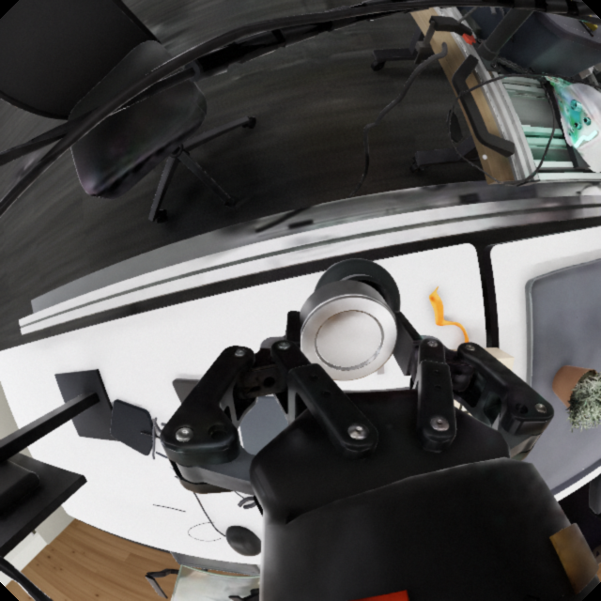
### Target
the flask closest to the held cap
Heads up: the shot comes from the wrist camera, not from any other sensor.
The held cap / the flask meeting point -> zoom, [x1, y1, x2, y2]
[270, 250, 450, 430]
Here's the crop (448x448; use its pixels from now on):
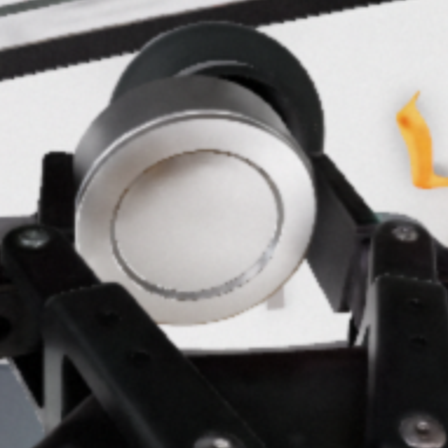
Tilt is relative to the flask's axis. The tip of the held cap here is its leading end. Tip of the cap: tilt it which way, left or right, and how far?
6.8° to the right
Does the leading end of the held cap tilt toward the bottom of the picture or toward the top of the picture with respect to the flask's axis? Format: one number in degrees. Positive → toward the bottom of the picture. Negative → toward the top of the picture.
-16.4
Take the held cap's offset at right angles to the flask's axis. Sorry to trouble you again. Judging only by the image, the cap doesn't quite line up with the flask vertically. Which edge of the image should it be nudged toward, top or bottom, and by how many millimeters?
Top, 4.4 mm
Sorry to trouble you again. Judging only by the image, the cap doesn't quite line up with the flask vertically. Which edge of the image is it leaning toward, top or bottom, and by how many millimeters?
Bottom, 4.4 mm
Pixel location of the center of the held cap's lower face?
(183, 182)
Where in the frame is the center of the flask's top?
(229, 156)
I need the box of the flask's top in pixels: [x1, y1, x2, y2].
[138, 64, 319, 244]
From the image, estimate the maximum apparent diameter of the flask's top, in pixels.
183 px
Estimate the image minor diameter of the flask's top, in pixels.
178 px
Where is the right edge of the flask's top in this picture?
(320, 157)
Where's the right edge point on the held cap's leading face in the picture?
(294, 177)
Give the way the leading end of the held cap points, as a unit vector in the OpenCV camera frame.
[-0.01, -0.40, 0.92]
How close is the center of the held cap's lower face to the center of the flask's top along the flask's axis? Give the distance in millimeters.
Hard to tell when looking along the axis: roughly 4 to 23 mm. A side view would settle it.
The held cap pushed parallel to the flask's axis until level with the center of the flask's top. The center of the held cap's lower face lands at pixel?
(181, 172)
